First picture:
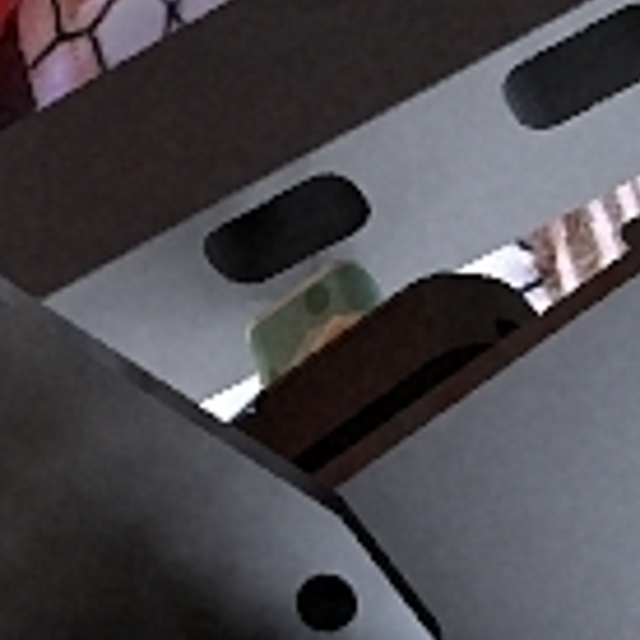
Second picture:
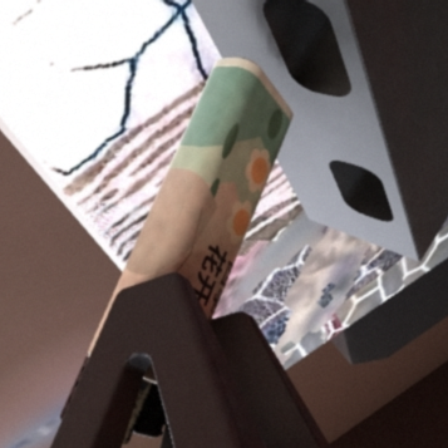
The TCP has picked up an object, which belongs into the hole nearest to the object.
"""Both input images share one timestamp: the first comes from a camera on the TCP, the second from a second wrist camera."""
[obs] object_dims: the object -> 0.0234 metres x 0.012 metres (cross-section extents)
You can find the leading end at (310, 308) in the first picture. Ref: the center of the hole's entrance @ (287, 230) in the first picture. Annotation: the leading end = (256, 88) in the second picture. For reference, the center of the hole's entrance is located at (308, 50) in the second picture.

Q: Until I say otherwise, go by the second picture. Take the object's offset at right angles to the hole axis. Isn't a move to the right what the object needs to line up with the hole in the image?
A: Yes

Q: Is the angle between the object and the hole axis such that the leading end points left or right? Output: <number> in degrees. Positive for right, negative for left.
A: -12

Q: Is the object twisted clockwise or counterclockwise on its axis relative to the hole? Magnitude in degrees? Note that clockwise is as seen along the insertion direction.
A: Counterclockwise, 4°

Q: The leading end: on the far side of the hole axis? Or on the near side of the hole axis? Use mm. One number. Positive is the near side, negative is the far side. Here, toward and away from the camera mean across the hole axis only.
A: -2.3
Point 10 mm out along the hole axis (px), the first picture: (299, 274)
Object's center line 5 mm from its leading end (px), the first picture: (317, 326)
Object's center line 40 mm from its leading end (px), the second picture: (187, 250)
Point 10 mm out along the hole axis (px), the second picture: (284, 83)
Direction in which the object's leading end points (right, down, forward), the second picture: [0.38, -0.91, 0.18]
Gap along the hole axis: 13.6 mm
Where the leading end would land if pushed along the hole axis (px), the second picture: (288, 43)
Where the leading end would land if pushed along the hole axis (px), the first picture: (294, 248)
